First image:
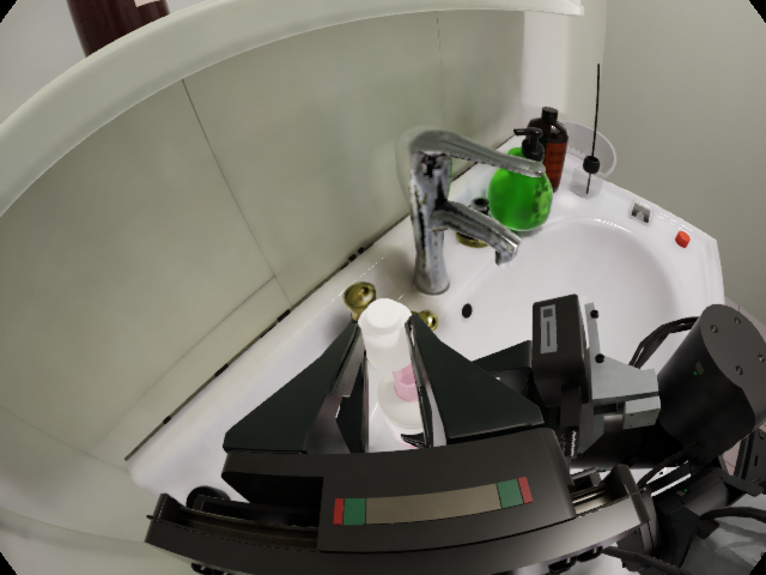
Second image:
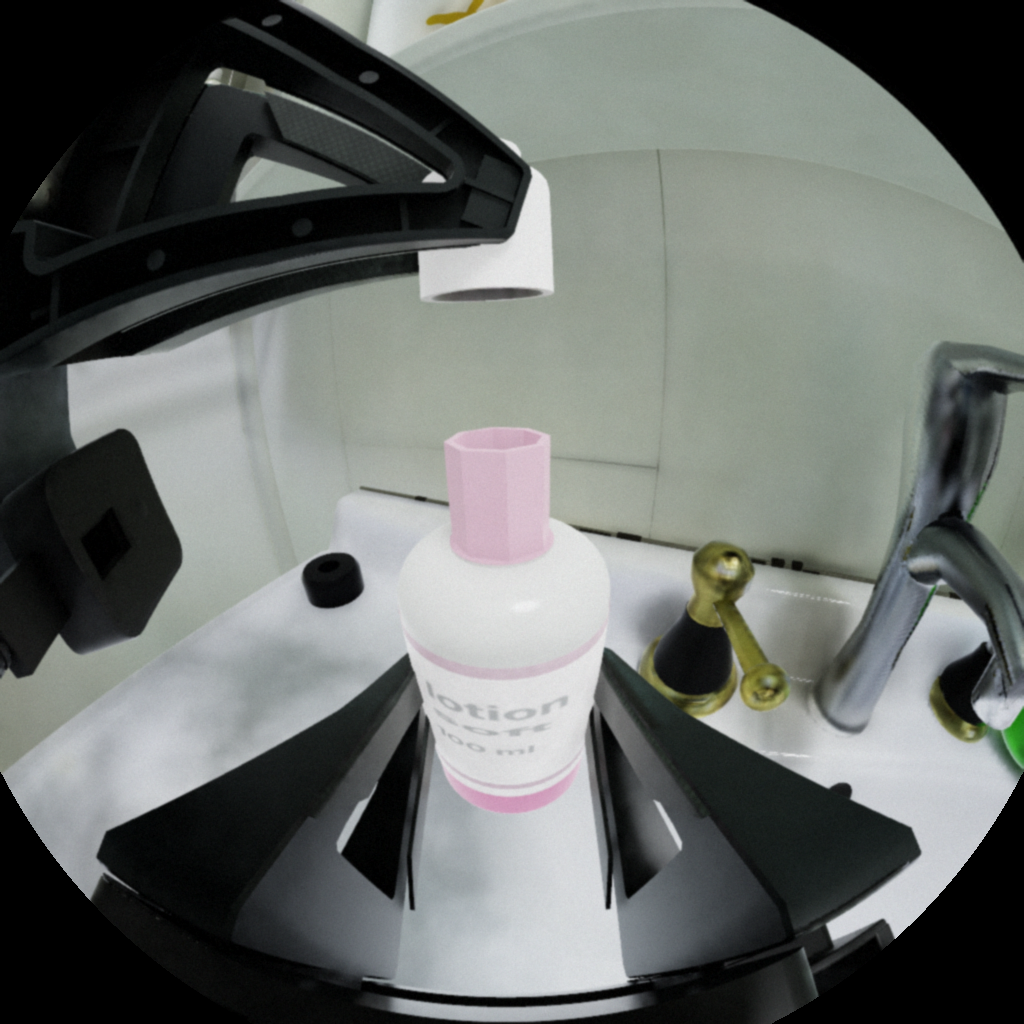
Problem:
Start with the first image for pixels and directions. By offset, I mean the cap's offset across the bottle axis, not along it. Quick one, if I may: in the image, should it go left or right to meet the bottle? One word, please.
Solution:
right
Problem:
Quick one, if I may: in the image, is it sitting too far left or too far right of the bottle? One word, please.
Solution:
left
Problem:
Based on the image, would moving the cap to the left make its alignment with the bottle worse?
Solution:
Yes
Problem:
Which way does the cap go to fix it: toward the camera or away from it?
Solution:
Toward the camera, 1.8 mm.
